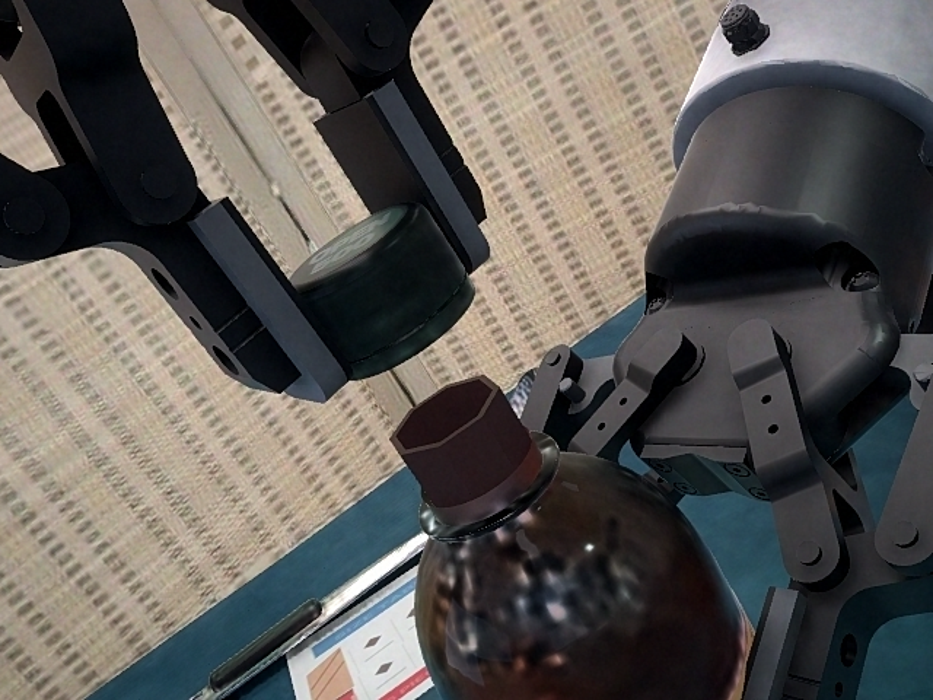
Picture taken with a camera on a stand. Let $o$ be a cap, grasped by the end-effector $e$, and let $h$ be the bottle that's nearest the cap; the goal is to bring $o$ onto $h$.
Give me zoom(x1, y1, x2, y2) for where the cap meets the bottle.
zoom(230, 110, 620, 500)
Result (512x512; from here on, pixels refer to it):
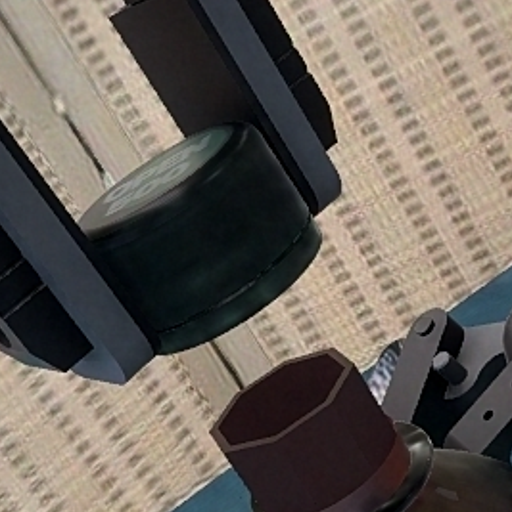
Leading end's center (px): (231, 289)
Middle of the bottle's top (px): (280, 398)
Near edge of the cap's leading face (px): (251, 318)
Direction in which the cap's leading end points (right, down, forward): [0.51, 0.78, 0.36]
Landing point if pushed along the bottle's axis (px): (301, 399)
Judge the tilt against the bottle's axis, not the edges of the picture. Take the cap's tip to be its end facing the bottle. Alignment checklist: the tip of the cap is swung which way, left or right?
right
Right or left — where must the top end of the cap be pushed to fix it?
It must be pushed to the right.
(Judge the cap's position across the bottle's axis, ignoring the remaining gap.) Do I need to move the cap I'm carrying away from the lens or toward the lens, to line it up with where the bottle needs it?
I need to move it away from the lens.
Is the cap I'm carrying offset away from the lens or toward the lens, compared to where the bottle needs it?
It's offset toward the lens.
